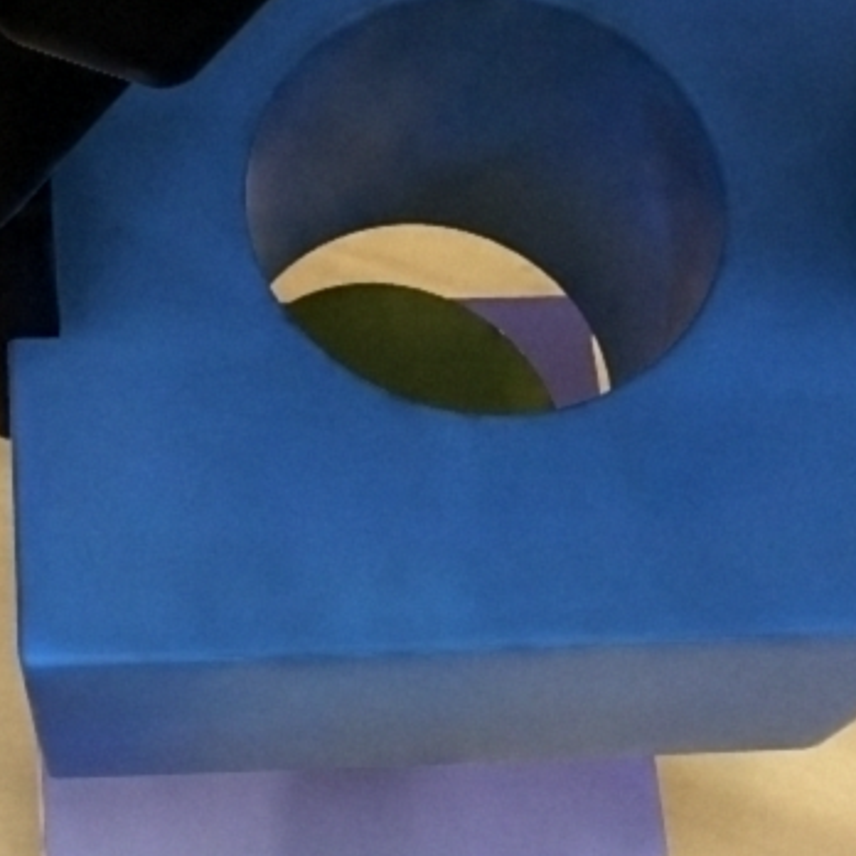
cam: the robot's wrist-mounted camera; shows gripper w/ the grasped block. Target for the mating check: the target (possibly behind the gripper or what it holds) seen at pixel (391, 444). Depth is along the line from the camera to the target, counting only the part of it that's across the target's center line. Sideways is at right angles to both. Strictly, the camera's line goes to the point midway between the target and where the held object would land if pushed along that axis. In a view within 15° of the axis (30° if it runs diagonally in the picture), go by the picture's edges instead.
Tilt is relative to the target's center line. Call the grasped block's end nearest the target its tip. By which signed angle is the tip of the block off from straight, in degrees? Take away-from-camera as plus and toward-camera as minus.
+2°
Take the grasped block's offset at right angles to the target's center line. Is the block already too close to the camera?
No
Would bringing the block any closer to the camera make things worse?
No
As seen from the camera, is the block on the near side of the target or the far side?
far
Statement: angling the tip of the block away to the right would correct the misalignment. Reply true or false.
false
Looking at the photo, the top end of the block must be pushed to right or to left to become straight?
right
